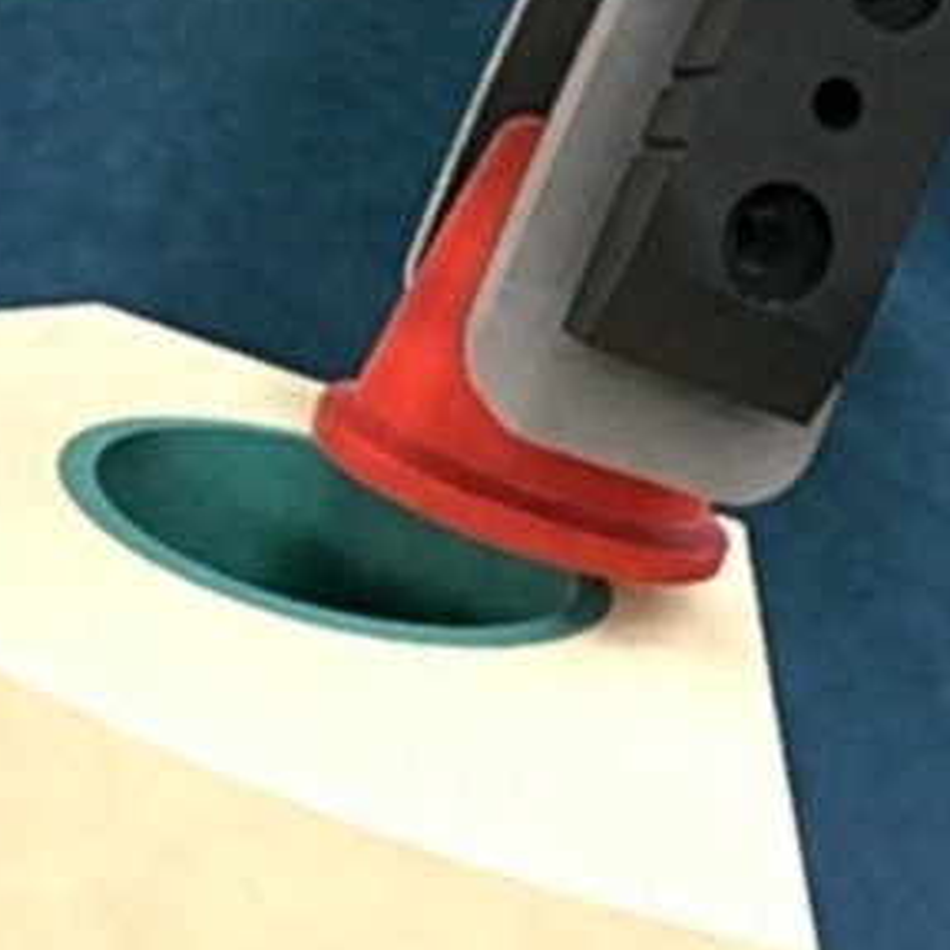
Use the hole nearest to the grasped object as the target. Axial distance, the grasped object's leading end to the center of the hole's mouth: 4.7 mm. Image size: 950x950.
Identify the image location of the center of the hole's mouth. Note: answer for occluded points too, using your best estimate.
(339, 512)

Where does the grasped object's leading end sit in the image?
(517, 491)

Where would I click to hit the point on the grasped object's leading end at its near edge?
(521, 555)

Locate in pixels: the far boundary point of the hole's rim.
(370, 457)

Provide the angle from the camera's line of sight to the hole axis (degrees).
73 deg

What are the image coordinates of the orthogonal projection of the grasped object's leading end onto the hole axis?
(354, 453)

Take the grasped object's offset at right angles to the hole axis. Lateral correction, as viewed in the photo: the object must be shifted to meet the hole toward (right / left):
Left

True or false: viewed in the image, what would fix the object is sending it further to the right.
False

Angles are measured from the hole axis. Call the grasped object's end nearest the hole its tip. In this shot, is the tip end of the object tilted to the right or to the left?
It's tilted to the left.

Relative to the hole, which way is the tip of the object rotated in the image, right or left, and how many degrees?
Left, 3 degrees

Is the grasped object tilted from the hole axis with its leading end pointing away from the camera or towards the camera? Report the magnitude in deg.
Towards, 1 deg

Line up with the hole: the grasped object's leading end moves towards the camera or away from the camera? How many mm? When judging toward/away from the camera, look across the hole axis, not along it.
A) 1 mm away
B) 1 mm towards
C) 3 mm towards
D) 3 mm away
C

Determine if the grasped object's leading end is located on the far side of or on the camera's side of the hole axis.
Far side

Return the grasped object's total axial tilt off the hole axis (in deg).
3 deg
